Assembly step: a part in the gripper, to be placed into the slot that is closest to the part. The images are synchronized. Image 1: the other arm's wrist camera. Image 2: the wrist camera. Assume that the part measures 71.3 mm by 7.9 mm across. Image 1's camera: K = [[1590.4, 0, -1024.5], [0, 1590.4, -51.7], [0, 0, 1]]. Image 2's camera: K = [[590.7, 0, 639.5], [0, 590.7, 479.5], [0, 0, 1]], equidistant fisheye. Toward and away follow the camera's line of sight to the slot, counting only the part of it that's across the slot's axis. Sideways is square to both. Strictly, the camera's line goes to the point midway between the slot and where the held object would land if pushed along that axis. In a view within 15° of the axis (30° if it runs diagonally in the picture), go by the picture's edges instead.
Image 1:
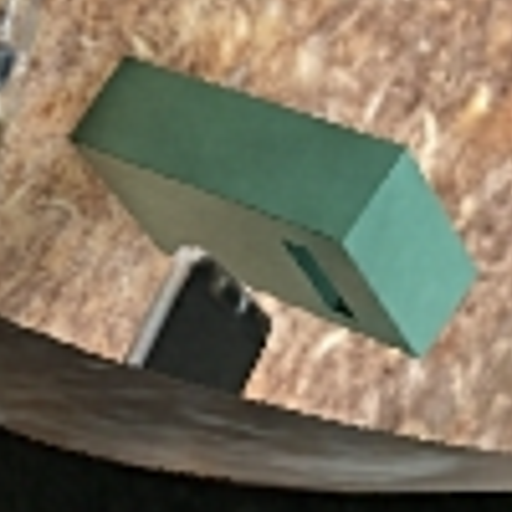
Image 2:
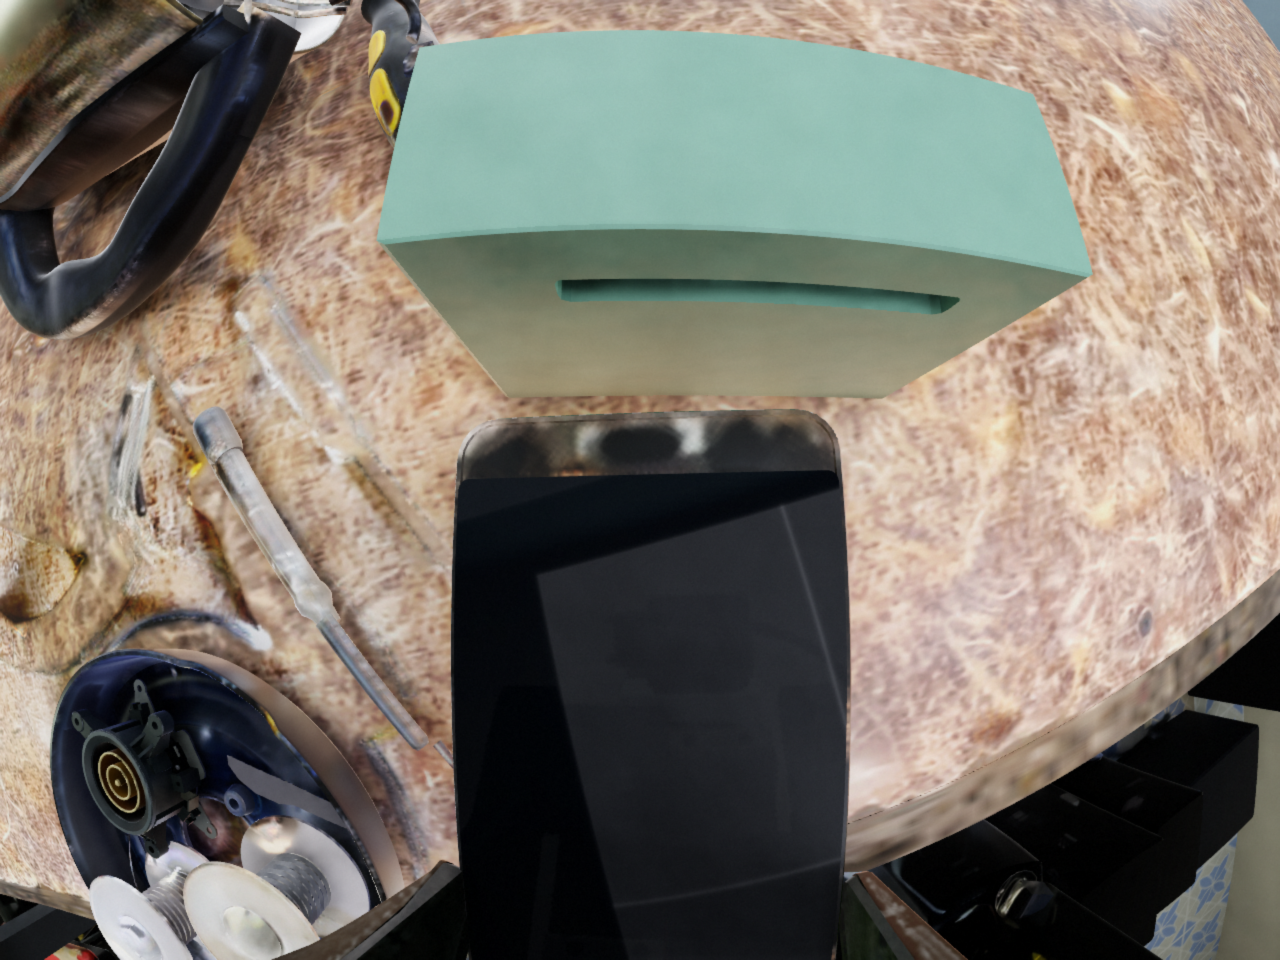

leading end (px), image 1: (230, 280)
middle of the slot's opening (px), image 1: (319, 280)
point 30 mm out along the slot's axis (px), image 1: (275, 345)
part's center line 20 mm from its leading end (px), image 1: (208, 326)
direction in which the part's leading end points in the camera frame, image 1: [0.52, -0.85, 0.11]
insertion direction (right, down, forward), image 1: [0.57, -0.82, 0.01]
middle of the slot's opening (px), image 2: (769, 292)
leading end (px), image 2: (645, 416)
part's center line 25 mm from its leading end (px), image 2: (646, 551)
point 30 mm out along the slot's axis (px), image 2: (780, 465)
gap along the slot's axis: 1.9 cm
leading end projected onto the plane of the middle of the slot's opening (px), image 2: (644, 323)
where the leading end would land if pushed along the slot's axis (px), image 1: (257, 240)
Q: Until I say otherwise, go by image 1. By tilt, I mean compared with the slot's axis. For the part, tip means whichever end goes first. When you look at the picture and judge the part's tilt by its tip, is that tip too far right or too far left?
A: The tip is too far left.
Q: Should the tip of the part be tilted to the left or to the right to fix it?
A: The tip should be tilted to the right.
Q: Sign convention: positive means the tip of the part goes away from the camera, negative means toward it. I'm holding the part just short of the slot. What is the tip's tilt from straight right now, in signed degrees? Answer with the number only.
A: 3
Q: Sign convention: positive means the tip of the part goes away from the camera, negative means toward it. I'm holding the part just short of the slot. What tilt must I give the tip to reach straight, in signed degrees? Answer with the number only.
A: -3
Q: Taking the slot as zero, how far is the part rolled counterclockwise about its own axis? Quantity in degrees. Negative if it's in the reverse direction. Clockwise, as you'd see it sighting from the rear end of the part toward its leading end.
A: 6
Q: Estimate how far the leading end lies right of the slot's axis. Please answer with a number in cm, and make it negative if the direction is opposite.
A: -2.2
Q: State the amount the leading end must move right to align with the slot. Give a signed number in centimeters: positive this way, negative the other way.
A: 2.2
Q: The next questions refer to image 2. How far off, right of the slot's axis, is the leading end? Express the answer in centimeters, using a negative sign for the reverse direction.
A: -2.3
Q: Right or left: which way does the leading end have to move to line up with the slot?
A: right
